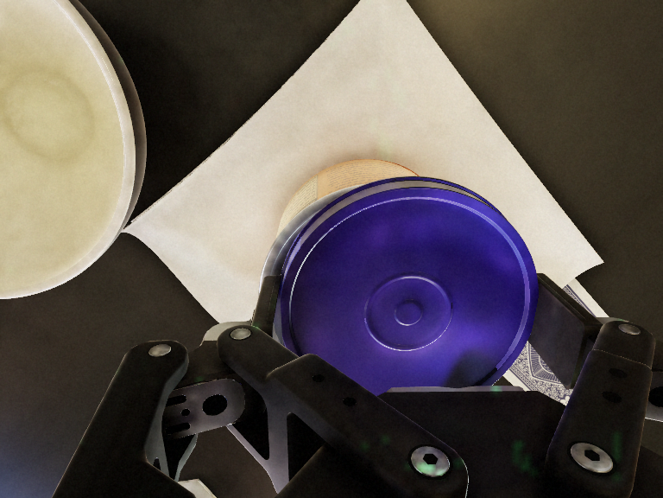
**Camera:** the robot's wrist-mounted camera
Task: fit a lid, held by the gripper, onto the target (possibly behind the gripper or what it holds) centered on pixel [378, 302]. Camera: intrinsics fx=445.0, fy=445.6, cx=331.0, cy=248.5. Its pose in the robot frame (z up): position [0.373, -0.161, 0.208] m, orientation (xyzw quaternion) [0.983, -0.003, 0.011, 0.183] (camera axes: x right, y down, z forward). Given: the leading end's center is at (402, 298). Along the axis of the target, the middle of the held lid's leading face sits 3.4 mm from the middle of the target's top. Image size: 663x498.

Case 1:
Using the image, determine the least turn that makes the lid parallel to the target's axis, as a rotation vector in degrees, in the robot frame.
[0, 0, 0]
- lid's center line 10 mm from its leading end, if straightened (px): (407, 312)
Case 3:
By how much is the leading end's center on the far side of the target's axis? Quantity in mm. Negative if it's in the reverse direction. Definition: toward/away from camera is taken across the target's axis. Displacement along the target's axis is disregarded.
0
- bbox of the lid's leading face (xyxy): [279, 175, 525, 398]
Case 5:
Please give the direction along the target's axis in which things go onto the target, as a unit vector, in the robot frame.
[0.00, 0.00, -1.00]
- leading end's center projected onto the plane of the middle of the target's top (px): (401, 294)
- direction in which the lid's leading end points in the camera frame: [-0.03, -0.36, 0.93]
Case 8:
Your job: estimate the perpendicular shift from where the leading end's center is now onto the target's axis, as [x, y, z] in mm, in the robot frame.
[-8.2, -3.2, 0.0]
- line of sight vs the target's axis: 28.8 deg
